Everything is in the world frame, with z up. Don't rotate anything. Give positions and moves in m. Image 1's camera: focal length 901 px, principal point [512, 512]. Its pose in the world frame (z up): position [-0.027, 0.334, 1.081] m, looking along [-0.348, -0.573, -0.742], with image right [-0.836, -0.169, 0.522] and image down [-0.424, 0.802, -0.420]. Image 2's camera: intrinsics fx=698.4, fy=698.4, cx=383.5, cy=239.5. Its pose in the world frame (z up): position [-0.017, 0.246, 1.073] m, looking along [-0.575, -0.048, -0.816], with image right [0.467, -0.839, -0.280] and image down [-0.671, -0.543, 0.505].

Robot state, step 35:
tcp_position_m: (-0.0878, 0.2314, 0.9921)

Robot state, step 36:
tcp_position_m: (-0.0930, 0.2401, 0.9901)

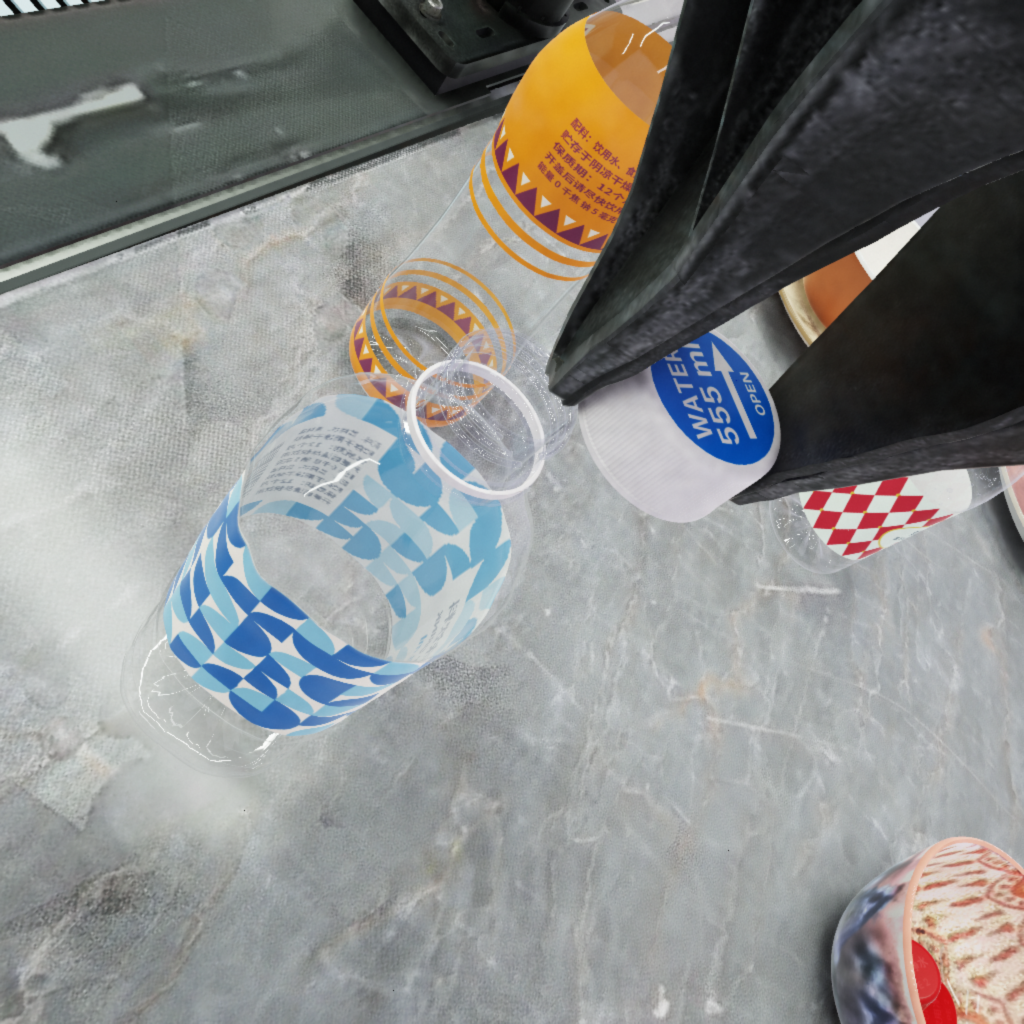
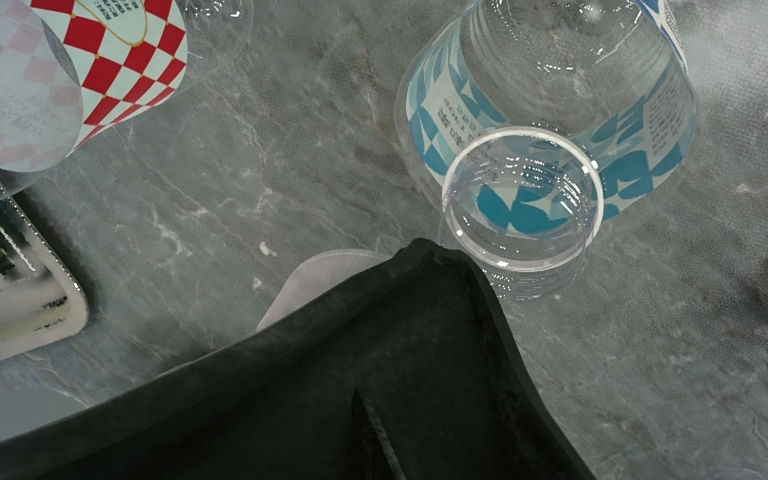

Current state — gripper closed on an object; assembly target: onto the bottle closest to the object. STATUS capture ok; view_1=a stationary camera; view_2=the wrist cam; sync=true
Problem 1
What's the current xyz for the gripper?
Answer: (-0.0930, 0.2401, 0.9901)
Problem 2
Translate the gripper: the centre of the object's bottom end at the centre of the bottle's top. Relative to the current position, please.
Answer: (0.0178, -0.0126, -0.0169)
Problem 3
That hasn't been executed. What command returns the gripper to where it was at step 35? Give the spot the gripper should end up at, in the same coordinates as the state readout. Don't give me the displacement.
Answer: (-0.0878, 0.2314, 0.9921)
